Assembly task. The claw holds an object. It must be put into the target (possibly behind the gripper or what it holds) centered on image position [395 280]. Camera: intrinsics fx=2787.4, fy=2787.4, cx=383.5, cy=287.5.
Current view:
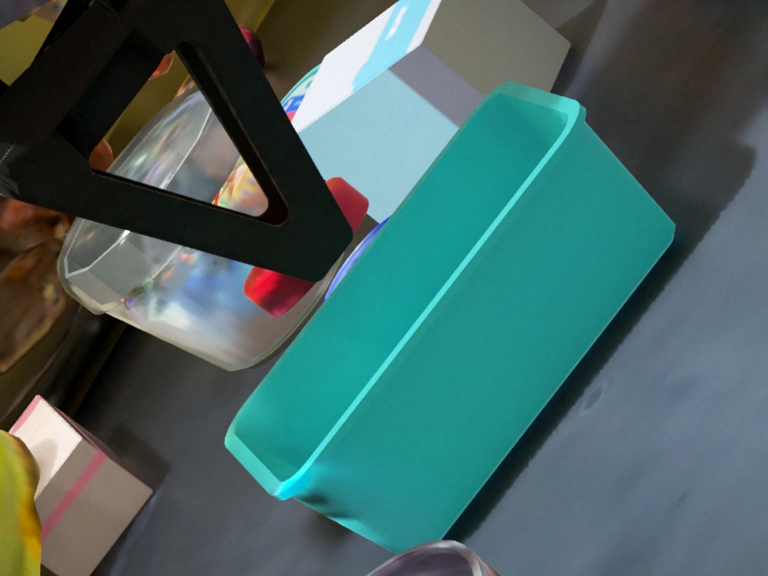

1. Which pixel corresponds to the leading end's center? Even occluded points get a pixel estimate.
(321, 259)
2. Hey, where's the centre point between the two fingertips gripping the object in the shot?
(325, 254)
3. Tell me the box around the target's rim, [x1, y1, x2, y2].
[230, 90, 576, 489]
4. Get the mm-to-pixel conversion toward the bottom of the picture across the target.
4.5
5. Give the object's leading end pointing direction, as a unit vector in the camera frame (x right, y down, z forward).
[0.76, 0.62, 0.17]
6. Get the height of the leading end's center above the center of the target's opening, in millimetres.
9
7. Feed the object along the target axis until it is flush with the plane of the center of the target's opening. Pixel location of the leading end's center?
(349, 281)
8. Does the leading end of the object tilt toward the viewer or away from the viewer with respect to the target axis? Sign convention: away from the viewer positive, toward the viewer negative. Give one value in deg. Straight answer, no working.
-7.3
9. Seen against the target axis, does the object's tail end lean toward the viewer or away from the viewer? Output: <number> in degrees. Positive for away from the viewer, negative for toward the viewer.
7.3
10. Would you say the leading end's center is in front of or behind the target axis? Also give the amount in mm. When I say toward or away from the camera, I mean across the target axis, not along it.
28 mm behind
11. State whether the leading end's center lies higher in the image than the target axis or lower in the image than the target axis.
lower
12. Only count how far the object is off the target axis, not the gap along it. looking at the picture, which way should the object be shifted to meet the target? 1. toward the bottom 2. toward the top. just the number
2
